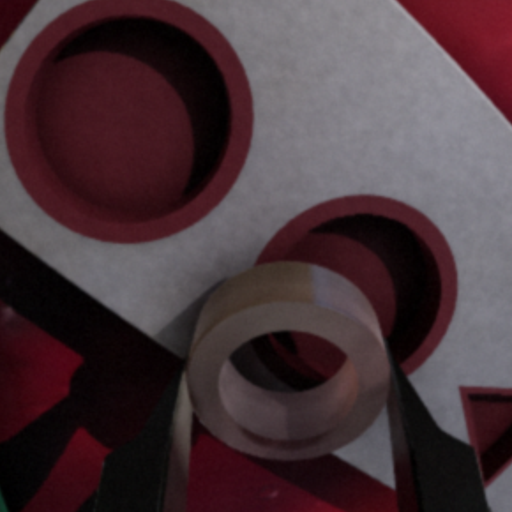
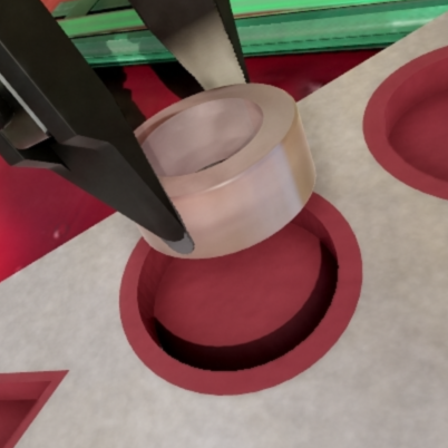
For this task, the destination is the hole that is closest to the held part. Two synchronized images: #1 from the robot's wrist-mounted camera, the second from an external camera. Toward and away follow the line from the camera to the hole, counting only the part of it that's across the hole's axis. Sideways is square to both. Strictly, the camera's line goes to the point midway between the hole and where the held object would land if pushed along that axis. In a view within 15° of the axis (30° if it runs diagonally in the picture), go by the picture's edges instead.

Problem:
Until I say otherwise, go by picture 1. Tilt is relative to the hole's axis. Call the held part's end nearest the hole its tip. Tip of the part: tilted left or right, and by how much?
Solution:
Right by 11°
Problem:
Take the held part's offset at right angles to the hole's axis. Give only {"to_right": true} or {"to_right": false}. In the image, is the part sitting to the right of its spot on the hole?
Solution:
{"to_right": false}
